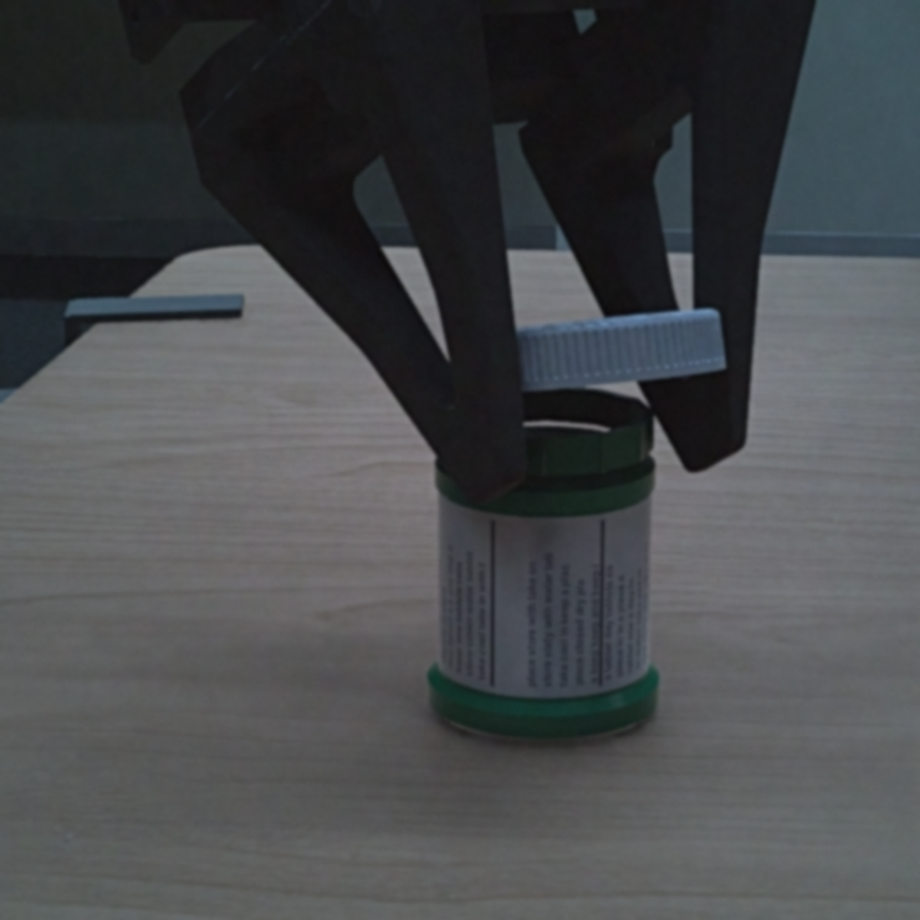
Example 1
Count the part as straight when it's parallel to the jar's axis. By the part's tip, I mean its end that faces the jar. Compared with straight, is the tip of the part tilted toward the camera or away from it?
The tip is tilted 12° toward the camera.
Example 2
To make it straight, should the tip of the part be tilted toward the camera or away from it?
The tip should be tilted 12° away from the camera.
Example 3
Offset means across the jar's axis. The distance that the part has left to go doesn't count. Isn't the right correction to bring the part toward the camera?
No
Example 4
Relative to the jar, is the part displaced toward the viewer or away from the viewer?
Toward the viewer
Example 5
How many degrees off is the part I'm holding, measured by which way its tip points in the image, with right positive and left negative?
6°
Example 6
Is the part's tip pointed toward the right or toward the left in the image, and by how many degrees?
Toward the right, 6°
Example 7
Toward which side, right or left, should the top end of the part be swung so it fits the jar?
right
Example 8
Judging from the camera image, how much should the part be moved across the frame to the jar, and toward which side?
8.2 mm toward the left
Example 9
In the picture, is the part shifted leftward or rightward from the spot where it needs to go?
It's shifted rightward.
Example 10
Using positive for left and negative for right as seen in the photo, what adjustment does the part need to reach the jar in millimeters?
+8.2 mm
